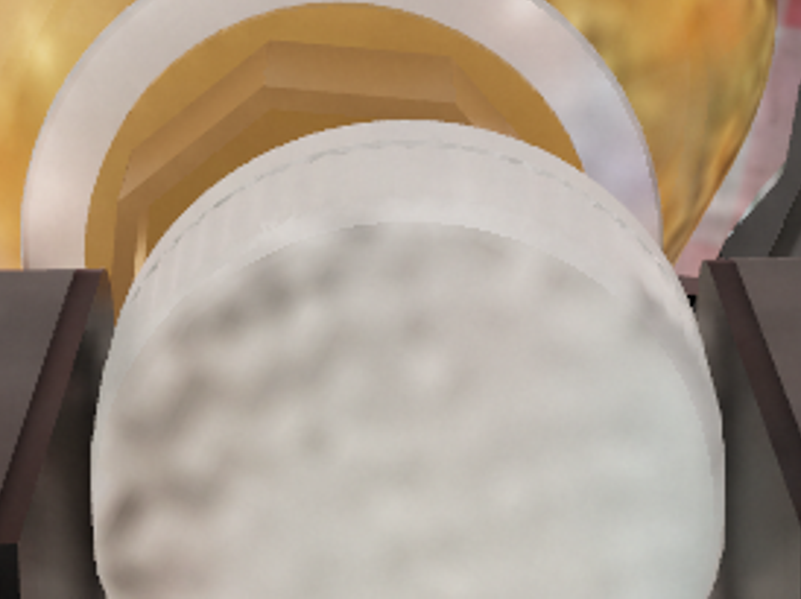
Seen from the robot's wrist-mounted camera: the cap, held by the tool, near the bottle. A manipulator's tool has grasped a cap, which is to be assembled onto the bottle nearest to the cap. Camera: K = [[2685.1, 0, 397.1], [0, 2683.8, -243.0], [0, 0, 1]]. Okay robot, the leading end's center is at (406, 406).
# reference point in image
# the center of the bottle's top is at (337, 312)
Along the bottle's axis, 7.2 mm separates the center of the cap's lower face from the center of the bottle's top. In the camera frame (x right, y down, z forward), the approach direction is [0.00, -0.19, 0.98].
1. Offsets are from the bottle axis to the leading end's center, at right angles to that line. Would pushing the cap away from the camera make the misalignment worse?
Yes
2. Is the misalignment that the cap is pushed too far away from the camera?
Yes
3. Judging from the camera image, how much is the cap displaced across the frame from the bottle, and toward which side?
4.4 mm toward the right
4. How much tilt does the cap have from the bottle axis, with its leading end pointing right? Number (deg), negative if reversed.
0
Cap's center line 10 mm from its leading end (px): (407, 483)
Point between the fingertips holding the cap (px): (408, 464)
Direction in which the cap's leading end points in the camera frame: [0.00, -0.19, 0.98]
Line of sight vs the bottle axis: 23 deg
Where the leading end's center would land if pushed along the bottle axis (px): (406, 356)
